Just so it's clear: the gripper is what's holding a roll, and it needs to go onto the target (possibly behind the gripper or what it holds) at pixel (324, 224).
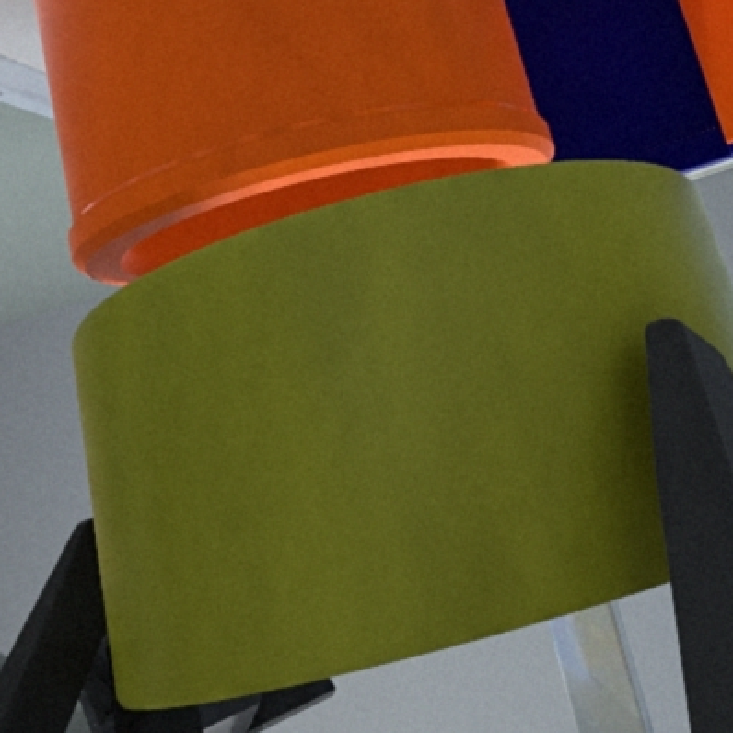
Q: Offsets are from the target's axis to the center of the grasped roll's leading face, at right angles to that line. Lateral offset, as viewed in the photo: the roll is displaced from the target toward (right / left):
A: Right
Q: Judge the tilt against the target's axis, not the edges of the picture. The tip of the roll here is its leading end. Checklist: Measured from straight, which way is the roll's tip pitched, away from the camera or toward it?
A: The tip is pitched 6° away from the camera.
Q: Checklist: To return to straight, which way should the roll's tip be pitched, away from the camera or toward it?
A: The tip should be pitched 6° toward the camera.
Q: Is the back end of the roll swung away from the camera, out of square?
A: No
